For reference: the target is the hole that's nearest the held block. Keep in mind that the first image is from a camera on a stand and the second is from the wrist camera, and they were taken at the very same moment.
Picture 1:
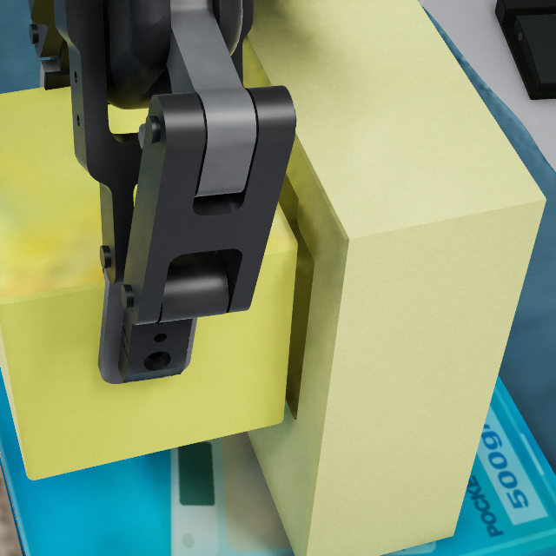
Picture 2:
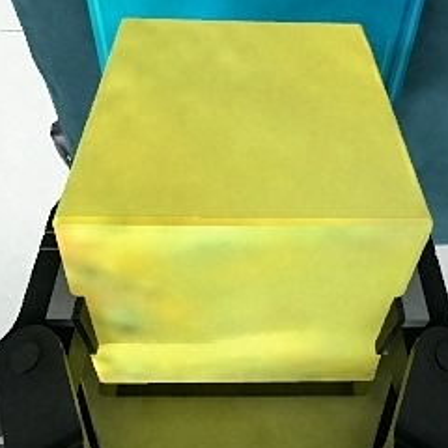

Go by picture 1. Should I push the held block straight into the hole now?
Yes. It's lined up and straight, so slide it straight in.
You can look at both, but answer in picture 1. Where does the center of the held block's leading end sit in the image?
(251, 240)
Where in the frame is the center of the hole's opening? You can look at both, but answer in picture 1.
(260, 237)
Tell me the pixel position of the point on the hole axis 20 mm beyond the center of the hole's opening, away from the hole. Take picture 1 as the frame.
(188, 251)
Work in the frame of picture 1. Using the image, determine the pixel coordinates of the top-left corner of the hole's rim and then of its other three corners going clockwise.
(224, 45), (317, 238), (296, 425), (217, 236)
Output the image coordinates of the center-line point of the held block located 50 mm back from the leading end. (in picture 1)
(66, 279)
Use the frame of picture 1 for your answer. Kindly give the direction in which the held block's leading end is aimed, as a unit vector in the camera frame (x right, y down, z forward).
[0.95, -0.21, 0.23]
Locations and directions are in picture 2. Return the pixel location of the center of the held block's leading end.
(238, 263)
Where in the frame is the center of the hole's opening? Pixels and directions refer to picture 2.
(239, 268)
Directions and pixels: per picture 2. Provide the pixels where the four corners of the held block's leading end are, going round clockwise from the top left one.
(142, 175), (336, 178), (373, 383), (98, 385)
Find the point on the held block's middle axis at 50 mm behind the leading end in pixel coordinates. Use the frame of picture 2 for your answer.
(243, 154)
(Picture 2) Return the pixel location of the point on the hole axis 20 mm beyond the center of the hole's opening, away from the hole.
(240, 232)
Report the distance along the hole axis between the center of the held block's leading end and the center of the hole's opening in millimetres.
2.6 mm
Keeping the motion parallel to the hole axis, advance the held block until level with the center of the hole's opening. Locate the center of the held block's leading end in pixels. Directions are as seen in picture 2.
(238, 267)
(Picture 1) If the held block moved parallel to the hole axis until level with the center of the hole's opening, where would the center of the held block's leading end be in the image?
(260, 238)
